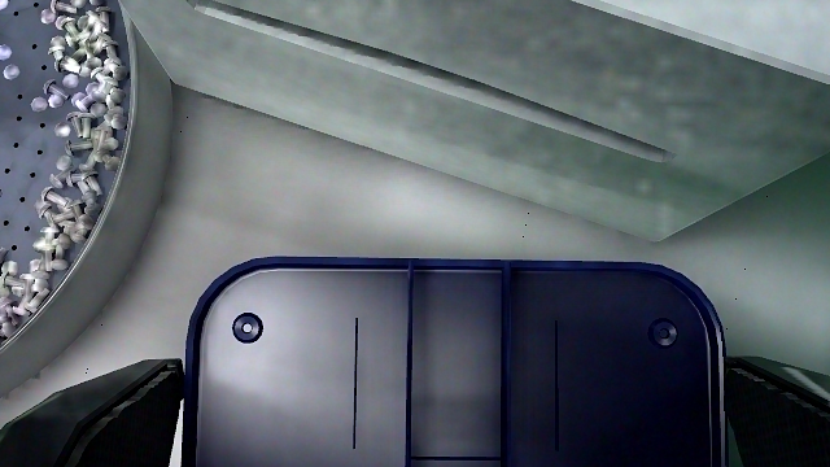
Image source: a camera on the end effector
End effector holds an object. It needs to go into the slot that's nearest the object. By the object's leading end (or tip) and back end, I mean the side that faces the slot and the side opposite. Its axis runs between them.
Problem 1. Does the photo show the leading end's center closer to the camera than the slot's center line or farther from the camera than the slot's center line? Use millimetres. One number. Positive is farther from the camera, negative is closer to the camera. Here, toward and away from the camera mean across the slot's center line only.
-1
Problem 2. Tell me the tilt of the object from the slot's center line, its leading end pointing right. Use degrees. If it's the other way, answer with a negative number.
-18
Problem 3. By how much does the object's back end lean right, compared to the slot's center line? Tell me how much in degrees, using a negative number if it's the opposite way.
18
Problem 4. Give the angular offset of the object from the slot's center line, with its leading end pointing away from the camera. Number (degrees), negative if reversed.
-5
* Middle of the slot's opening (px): [428, 76]
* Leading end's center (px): [456, 258]
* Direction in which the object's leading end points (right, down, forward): [0.01, -0.99, 0.10]
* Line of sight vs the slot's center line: 69°
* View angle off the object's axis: 86°
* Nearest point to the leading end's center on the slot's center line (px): [374, 232]
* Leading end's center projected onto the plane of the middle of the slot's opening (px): [507, 100]
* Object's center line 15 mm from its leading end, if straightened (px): [420, 369]
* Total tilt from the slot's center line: 19°
